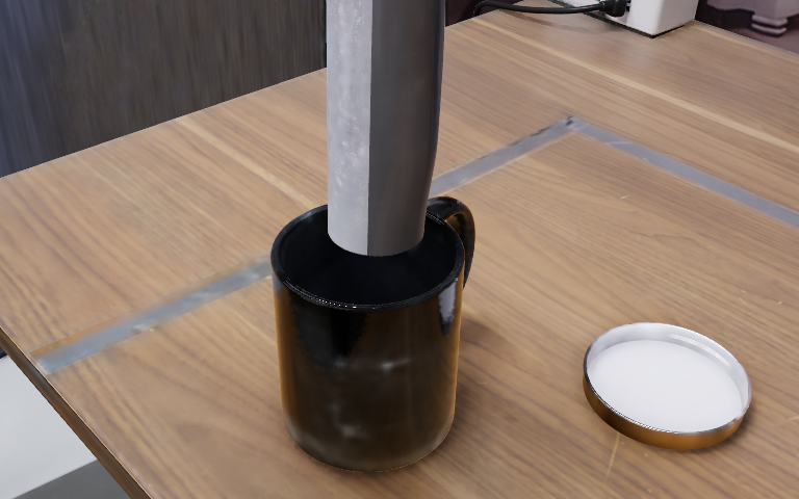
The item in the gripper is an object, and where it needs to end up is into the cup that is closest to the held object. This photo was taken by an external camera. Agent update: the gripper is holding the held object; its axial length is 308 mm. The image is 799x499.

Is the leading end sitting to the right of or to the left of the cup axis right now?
right

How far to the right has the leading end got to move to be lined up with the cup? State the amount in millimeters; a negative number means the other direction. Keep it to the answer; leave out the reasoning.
-4

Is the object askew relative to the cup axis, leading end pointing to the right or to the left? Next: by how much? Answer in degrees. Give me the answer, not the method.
1° left

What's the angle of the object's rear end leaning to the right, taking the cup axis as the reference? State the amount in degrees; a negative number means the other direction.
1

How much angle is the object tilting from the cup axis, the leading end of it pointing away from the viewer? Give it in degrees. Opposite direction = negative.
-2

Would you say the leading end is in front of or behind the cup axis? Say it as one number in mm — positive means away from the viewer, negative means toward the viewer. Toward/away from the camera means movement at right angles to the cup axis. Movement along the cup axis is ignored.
7

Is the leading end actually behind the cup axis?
yes

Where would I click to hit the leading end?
(375, 231)

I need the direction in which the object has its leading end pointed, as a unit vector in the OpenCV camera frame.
[-0.04, 0.84, 0.55]

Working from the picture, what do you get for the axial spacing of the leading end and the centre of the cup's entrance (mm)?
5

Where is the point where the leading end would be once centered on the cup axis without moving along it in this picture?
(368, 240)

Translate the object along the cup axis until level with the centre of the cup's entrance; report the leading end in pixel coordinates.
(375, 239)
